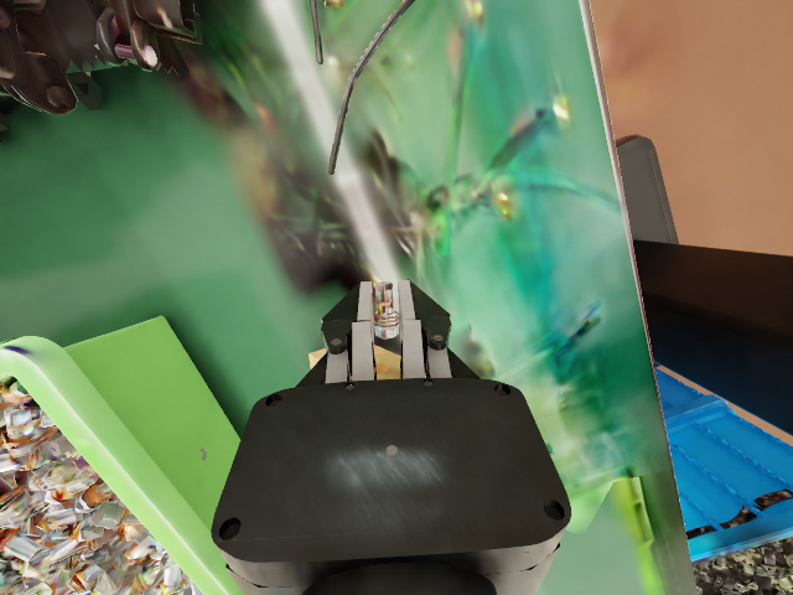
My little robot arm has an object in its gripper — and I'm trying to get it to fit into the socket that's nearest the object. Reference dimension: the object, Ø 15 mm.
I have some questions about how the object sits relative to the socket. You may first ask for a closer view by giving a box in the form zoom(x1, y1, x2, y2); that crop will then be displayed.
zoom(320, 230, 480, 390)
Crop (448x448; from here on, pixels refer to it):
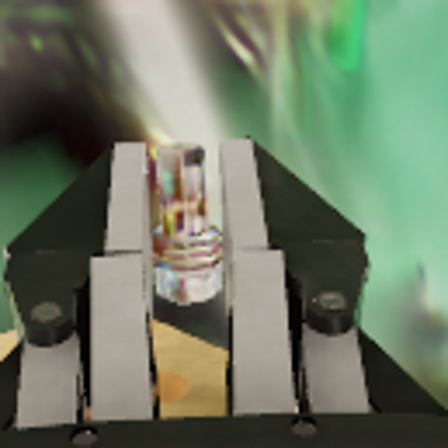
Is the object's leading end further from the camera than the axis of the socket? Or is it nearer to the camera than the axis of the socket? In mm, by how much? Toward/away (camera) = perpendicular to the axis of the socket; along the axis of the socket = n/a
8.8 mm nearer
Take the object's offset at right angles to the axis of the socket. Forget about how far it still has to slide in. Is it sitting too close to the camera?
Yes
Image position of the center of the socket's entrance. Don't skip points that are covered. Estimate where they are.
[154, 387]
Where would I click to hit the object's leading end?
[189, 293]
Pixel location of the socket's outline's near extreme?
[154, 404]
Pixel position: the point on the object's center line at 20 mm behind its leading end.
[183, 199]
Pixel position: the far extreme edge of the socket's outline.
[153, 372]
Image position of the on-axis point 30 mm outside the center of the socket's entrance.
[144, 259]
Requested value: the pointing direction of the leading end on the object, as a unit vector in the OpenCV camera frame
[0.05, 0.97, 0.24]
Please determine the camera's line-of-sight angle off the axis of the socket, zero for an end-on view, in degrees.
64.3
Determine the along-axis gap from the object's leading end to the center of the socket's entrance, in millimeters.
24.7
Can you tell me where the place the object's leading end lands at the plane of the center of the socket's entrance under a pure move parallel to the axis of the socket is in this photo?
[196, 402]
